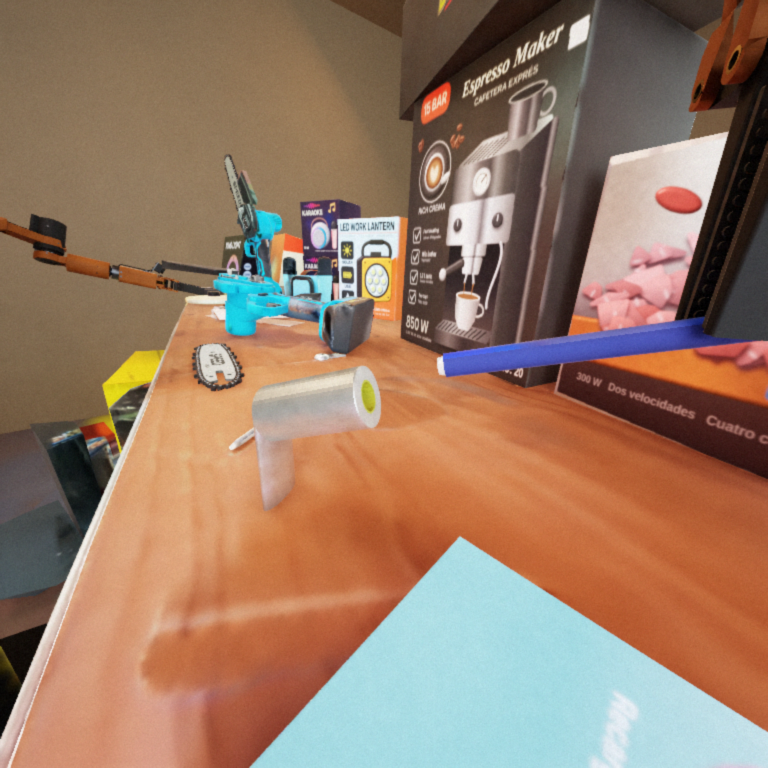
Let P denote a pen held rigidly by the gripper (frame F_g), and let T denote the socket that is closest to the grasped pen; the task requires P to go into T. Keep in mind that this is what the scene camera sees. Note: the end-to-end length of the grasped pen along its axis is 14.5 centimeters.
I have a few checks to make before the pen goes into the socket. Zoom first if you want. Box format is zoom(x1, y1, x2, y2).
zoom(310, 260, 530, 480)
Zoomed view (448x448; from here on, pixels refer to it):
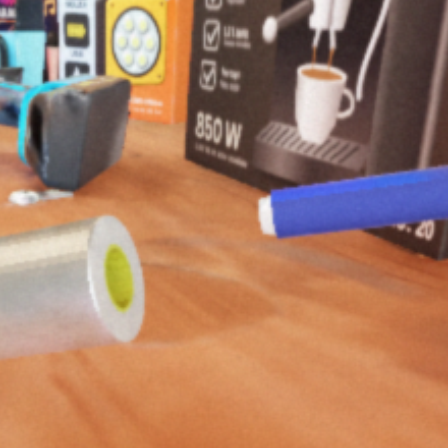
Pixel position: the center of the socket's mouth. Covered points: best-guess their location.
(119, 278)
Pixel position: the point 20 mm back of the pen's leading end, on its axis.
(369, 202)
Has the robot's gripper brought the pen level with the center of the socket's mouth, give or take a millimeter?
no
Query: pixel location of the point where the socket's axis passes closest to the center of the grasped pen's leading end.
(270, 252)
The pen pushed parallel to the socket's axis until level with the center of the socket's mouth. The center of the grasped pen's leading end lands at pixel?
(108, 245)
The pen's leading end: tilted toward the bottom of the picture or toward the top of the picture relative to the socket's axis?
up
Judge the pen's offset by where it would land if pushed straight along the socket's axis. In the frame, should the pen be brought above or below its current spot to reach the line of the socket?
Below
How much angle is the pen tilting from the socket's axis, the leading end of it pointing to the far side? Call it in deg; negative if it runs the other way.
-0.4
